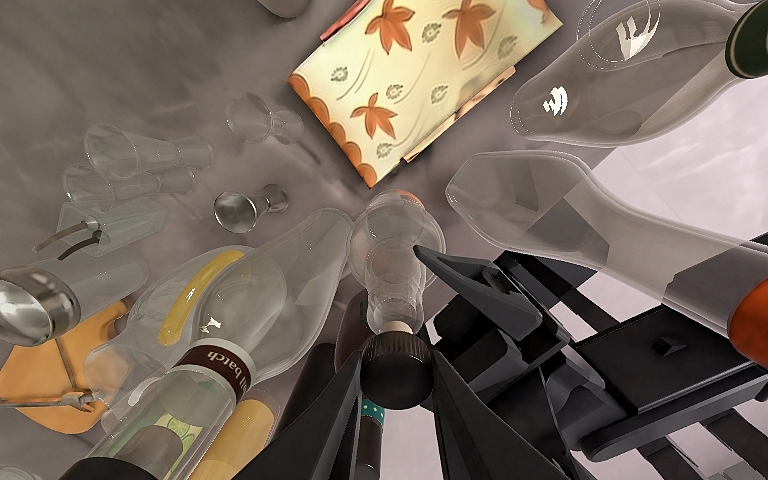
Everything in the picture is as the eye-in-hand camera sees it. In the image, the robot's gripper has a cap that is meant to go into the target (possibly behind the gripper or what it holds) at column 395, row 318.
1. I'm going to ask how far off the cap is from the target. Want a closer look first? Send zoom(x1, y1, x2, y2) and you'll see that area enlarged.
zoom(310, 260, 480, 430)
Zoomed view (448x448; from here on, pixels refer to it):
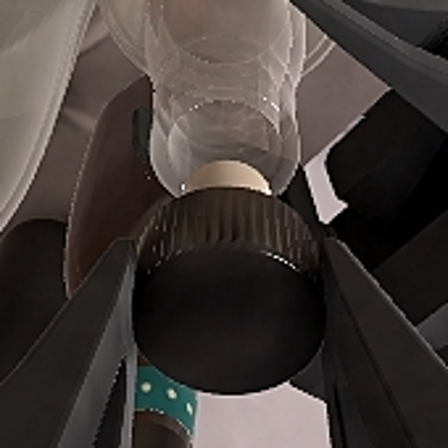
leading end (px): (226, 193)
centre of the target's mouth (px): (224, 153)
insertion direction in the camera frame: [0.04, -0.32, 0.95]
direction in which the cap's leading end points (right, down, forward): [0.03, -0.33, 0.94]
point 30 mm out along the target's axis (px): (224, 269)
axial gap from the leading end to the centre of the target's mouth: 15 mm
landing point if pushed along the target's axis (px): (226, 144)

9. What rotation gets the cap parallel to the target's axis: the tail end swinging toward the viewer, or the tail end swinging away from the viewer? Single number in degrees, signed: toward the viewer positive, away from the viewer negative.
1
